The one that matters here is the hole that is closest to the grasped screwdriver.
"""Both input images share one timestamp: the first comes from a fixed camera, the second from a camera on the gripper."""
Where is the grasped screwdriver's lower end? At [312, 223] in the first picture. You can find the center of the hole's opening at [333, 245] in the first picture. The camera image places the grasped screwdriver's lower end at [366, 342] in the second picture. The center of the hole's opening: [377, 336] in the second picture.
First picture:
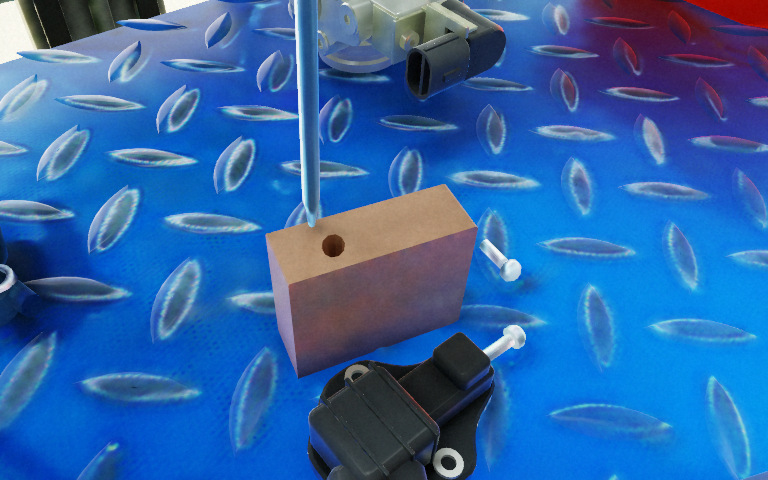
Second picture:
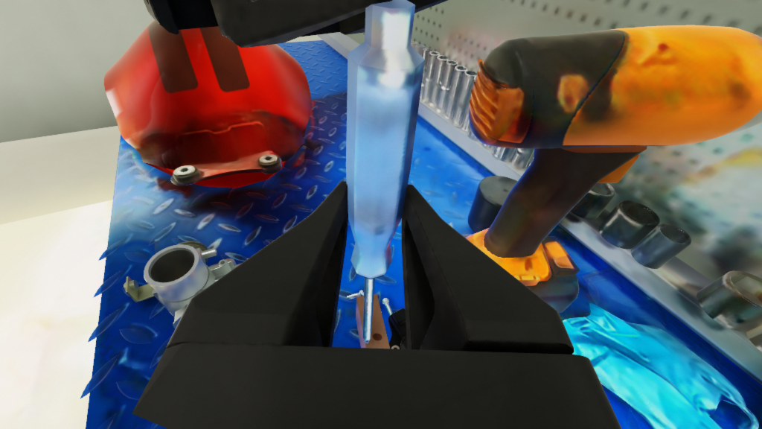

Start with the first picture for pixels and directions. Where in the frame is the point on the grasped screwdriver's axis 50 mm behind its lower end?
[301, 38]

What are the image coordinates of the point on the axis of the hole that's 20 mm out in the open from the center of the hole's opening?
[331, 183]

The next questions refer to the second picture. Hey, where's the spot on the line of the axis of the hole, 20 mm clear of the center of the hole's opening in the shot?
[379, 325]

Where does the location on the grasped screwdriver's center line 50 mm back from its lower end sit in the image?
[369, 309]

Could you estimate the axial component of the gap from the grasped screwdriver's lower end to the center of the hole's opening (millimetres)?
0.1 mm

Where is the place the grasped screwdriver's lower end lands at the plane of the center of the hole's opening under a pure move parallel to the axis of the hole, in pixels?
[366, 342]

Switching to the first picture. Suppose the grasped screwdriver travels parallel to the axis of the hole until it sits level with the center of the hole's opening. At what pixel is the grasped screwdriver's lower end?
[312, 224]

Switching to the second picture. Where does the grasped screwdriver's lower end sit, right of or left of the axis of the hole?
Left

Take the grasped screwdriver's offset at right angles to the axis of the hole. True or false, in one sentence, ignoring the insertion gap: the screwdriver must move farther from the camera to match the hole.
True, it must move farther from the camera.

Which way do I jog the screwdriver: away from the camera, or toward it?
away

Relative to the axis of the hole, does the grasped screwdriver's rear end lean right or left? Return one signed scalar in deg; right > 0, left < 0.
-0.3

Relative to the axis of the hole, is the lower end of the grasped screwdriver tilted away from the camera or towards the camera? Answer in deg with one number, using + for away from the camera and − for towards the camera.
0.1

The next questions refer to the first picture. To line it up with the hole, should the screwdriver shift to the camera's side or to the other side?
the camera's side
